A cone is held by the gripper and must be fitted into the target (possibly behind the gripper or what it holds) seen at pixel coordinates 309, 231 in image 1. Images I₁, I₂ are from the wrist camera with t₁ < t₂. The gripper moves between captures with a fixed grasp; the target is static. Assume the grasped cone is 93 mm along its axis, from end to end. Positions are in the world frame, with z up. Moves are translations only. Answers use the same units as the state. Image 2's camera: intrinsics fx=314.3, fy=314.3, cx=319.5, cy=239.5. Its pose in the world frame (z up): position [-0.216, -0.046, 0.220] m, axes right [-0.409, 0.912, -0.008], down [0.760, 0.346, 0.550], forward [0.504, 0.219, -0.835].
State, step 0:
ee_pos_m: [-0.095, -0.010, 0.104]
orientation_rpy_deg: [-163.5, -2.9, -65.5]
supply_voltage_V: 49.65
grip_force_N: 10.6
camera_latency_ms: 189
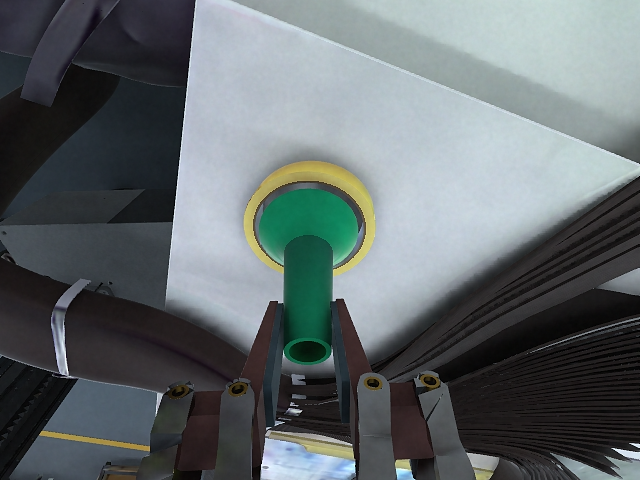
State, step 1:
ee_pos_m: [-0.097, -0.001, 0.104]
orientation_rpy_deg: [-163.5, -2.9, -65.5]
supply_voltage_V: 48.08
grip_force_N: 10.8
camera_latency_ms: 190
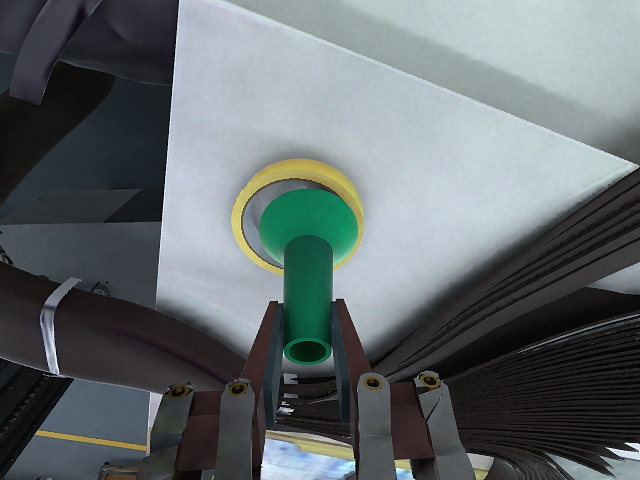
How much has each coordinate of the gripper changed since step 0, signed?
[-0.002, 0.009, 0.000]
